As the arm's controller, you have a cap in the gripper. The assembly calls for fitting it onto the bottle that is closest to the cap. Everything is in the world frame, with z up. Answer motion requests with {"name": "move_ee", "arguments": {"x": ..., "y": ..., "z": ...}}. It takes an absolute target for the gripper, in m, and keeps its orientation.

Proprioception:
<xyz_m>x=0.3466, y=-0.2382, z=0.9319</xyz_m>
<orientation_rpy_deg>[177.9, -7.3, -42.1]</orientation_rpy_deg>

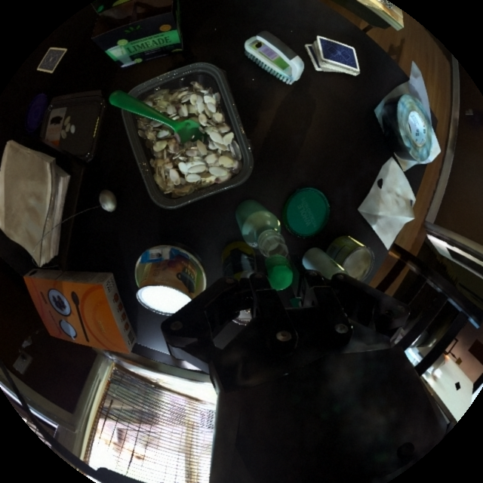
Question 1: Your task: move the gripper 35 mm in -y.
{"name": "move_ee", "arguments": {"x": 0.3466, "y": -0.2732, "z": 0.9319}}

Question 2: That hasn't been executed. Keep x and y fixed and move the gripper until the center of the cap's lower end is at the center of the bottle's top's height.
{"name": "move_ee", "arguments": {"x": 0.3466, "y": -0.2382, "z": 0.9272}}
